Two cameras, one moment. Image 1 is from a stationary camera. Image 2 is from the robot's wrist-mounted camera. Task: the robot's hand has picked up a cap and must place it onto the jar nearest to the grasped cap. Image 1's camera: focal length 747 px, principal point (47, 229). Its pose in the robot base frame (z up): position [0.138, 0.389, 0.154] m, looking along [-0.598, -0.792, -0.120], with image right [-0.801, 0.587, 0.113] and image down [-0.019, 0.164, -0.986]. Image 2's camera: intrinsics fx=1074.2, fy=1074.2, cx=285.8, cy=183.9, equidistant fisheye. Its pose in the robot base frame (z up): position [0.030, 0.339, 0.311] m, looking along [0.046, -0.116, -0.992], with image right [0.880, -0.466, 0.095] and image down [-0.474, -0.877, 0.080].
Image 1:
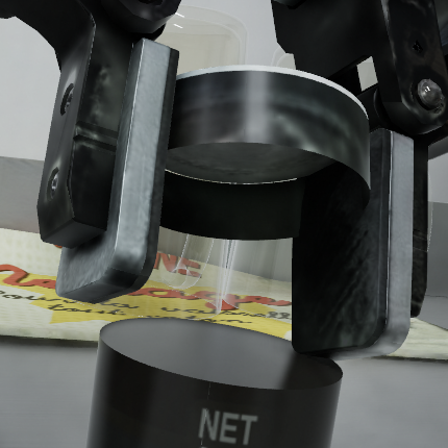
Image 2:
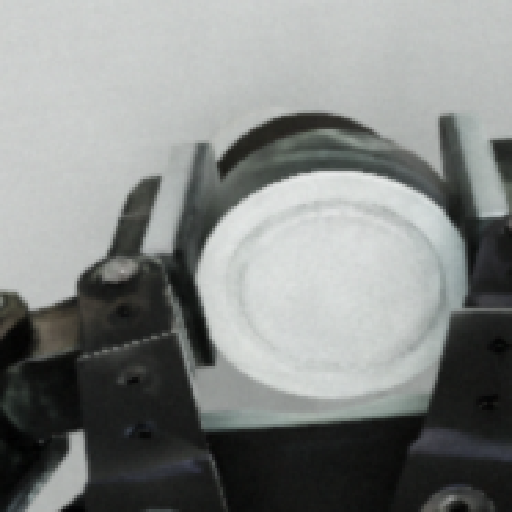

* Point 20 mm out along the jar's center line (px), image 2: (326, 240)
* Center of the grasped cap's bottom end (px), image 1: (237, 198)
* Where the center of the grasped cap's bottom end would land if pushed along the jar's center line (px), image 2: (312, 226)
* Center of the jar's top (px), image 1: (217, 348)
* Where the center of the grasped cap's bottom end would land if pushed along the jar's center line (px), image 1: (216, 347)
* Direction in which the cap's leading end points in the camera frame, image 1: [-0.13, 0.93, -0.34]
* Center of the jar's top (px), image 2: (311, 225)
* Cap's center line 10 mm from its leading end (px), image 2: (334, 283)
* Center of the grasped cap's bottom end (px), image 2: (332, 245)
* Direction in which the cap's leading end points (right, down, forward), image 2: [0.01, -0.51, 0.86]
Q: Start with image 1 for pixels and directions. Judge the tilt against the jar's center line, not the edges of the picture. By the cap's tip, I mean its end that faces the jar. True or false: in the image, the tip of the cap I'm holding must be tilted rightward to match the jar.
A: False
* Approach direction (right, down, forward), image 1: [-0.11, 0.99, 0.12]
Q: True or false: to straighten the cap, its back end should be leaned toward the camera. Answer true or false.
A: true
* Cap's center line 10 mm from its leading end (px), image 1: (240, 144)
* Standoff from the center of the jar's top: 26 mm
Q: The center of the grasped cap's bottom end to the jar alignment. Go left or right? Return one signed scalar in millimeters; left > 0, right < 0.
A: 0
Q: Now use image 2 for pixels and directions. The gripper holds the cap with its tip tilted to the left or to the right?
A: The tip is tilted to the right.
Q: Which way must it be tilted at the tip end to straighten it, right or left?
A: left
